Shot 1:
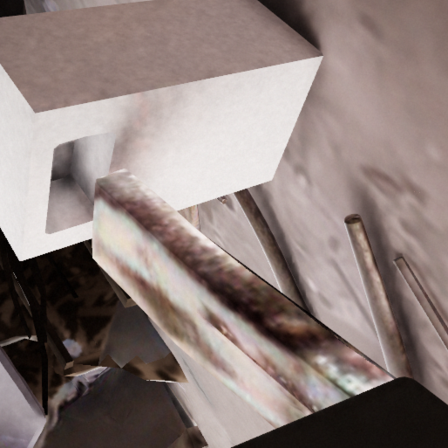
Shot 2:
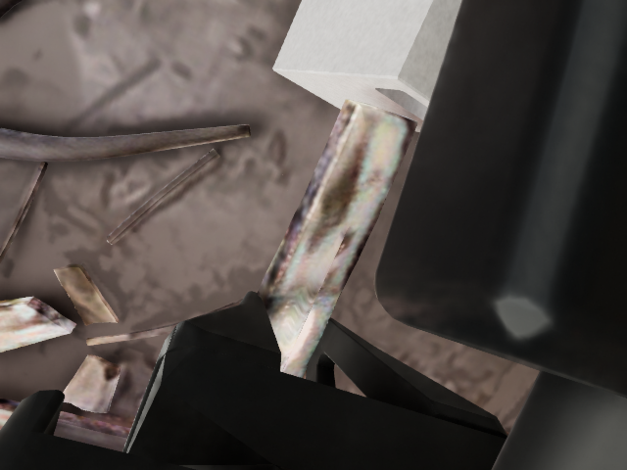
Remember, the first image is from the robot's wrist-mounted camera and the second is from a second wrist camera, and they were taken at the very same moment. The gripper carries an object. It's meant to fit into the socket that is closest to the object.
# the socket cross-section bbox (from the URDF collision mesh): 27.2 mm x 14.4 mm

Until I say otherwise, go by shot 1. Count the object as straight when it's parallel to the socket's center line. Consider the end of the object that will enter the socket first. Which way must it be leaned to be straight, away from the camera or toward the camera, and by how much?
Toward the camera, 2°
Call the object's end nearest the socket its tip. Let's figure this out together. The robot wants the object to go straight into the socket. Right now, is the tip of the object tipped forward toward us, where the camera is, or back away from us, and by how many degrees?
Back away from us, 2 degrees.
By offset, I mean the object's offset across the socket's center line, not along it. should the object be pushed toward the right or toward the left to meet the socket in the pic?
toward the left
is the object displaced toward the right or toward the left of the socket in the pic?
toward the right
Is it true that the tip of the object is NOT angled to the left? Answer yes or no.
no
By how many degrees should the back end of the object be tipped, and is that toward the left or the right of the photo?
11°, toward the left.
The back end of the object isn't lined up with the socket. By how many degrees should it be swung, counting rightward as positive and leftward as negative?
-11°
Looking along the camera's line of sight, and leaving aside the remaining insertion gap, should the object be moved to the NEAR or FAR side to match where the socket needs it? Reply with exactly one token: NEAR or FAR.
NEAR
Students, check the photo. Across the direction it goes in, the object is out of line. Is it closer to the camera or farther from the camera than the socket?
Farther
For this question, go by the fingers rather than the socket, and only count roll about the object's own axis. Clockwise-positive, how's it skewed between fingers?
+21°
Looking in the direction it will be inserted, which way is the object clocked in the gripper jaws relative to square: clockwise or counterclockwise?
Clockwise
